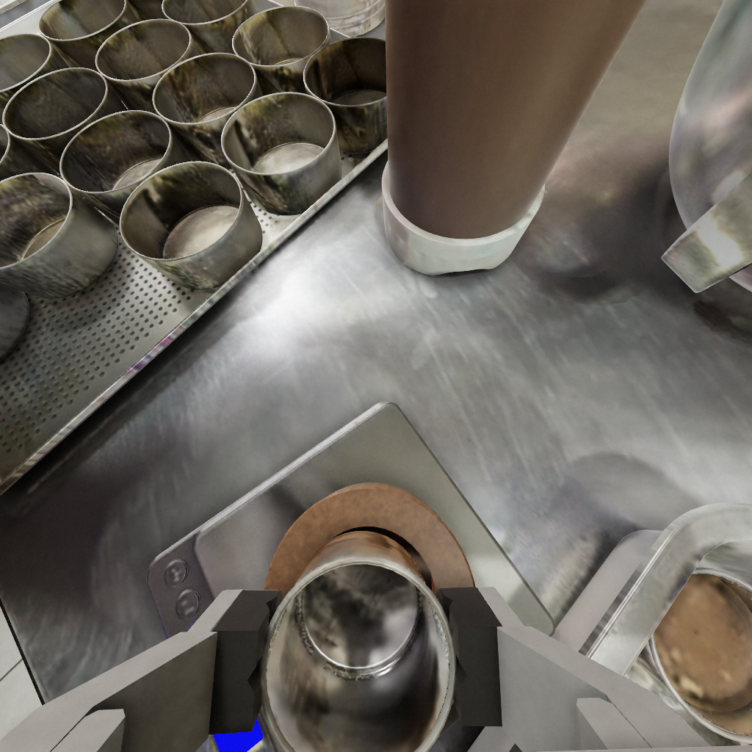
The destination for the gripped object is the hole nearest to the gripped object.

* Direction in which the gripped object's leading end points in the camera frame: [-0.04, 0.18, 0.98]
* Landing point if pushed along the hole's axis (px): (361, 593)
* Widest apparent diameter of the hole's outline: 166 px
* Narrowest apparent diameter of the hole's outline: 138 px
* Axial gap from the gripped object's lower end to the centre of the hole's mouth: 3.4 mm
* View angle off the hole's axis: 23°
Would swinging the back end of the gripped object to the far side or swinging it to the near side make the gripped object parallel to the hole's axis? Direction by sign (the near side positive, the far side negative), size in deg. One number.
5
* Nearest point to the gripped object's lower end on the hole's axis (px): (367, 609)
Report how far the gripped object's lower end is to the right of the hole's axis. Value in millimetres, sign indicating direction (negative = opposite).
-2.5
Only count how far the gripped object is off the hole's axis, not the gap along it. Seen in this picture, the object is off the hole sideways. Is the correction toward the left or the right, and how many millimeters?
Toward the right, 2.5 mm
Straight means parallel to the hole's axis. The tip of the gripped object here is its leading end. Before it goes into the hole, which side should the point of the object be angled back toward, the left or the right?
It should be angled back toward the right.
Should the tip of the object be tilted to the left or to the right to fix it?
The tip should be tilted to the right.
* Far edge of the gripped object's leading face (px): (344, 674)
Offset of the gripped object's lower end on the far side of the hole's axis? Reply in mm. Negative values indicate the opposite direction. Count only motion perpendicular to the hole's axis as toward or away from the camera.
-2.0
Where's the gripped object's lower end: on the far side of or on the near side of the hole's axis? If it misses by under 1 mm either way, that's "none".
Near side
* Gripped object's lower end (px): (360, 599)
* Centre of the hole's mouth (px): (368, 603)
